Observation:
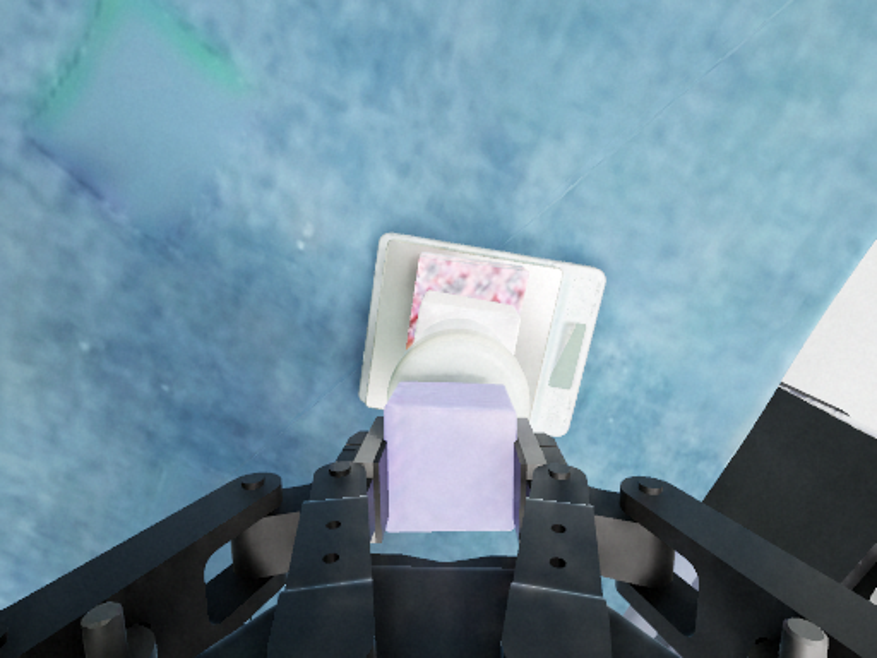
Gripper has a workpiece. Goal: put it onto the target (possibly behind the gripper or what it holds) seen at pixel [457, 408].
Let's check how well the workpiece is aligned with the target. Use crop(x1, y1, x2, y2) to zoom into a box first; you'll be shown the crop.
crop(320, 290, 610, 580)
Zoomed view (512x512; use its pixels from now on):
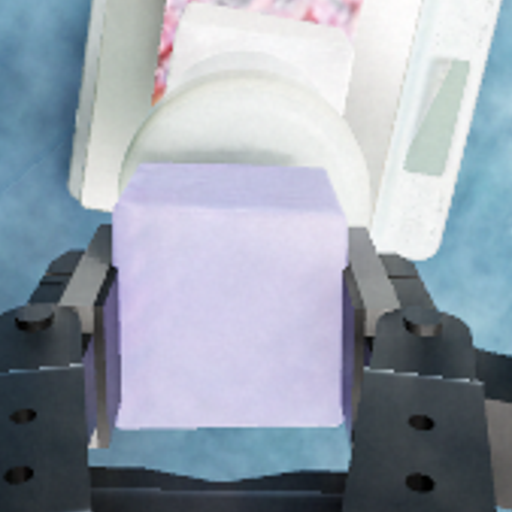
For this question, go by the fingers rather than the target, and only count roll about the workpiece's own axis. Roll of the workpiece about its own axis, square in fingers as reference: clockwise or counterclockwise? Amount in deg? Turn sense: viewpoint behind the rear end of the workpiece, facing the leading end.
1° counterclockwise
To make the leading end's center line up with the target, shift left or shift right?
right
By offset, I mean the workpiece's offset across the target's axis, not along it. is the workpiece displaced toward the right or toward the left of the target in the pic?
toward the left
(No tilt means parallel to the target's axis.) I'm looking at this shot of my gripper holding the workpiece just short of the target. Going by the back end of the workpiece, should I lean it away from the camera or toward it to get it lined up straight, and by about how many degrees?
Away from the camera, 7°
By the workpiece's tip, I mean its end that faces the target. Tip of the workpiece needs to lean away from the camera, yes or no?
No
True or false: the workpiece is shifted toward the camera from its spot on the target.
False
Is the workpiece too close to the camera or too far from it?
Too far
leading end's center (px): [233, 249]
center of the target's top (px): [243, 210]
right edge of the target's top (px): [360, 212]
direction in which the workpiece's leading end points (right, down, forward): [0.04, -0.11, 0.99]
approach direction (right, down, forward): [0.04, -0.23, 0.97]
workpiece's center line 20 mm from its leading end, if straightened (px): [231, 300]
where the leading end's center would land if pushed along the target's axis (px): [233, 224]
